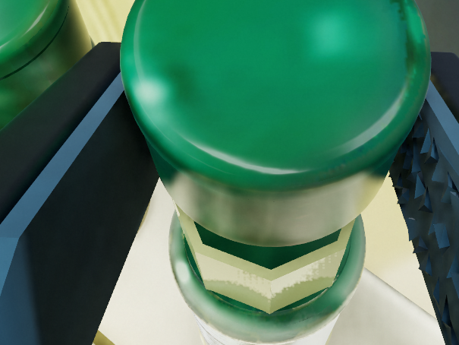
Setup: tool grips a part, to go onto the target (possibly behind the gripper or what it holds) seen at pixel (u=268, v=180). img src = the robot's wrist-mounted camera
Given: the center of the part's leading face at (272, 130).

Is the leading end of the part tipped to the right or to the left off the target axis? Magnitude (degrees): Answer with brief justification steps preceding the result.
Leading end at (272, 130)
20 mm back along its center line: (275, 52)
If it were straight, that would be at (274, 48)
The difference has a component of 1.5 px to the right
At about 8.67 px/mm, that's 1.5 / 8.67 = 0.2 mm
Its back end leans asin(0.2 / 20) = 1° that way, so its leading end points to the left
Answer: left, 1°
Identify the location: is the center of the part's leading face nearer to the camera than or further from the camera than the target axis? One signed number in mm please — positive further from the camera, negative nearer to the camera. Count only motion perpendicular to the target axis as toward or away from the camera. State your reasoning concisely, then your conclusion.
Leading end at (272, 130), target at (268, 180)
Gap along the axis ≈ 3.9 mm
Pushed straight on, it lands at (272, 142)
Its miss has a component of 37.9 px further from the camera
Scale that way ≈ 6.22 px/mm
Offset = 37.9 / 6.22 = 6.1 mm
Answer: 6.1
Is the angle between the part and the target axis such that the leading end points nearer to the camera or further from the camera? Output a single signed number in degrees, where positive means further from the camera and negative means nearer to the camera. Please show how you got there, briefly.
If it were straight, the part would be seen about 28° from end-on
It's seen about 27° from end-on
Its back end leans 28 - 27 = 1° nearer to the camera, so its leading end points further from the camera
Answer: 1
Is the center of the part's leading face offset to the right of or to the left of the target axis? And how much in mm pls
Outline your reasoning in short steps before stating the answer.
Leading end at (272, 130), target at (268, 180)
Gap along the axis ≈ 3.9 mm
Pushed straight on, it lands at (272, 142)
Its miss has a component of 3.2 px to the right
Scale that way ≈ 6.85 px/mm
Offset = 3.2 / 6.85 = 0.5 mm
Answer: right, 0.5 mm
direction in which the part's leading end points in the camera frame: [-0.01, 0.45, 0.89]
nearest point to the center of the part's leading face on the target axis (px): (268, 169)
